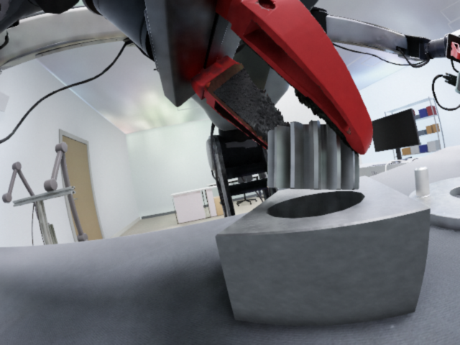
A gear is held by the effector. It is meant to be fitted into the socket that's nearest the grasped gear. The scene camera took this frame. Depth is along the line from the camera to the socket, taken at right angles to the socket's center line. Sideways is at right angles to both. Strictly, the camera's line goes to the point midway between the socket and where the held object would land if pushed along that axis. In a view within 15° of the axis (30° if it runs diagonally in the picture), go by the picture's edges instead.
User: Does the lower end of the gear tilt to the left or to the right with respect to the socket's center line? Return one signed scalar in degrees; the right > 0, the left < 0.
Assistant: -11
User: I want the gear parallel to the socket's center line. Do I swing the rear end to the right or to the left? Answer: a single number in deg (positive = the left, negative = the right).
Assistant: +11
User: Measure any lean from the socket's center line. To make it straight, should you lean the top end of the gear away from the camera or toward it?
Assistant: toward
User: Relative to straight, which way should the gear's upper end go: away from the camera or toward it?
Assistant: Its upper end should go toward the camera.
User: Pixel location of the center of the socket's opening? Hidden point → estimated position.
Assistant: [315, 202]
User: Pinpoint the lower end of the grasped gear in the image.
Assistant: [312, 188]
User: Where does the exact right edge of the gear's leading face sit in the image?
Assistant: [357, 189]
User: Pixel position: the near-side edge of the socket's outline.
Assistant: [317, 216]
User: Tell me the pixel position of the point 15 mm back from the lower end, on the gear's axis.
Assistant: [313, 155]
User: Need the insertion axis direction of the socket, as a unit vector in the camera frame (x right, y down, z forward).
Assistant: [0.19, 0.98, -0.01]
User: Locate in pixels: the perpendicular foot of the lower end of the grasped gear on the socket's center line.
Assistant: [313, 188]
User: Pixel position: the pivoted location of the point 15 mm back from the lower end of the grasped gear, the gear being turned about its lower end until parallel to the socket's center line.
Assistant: [307, 155]
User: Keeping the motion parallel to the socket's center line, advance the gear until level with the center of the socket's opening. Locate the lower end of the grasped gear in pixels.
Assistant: [315, 202]
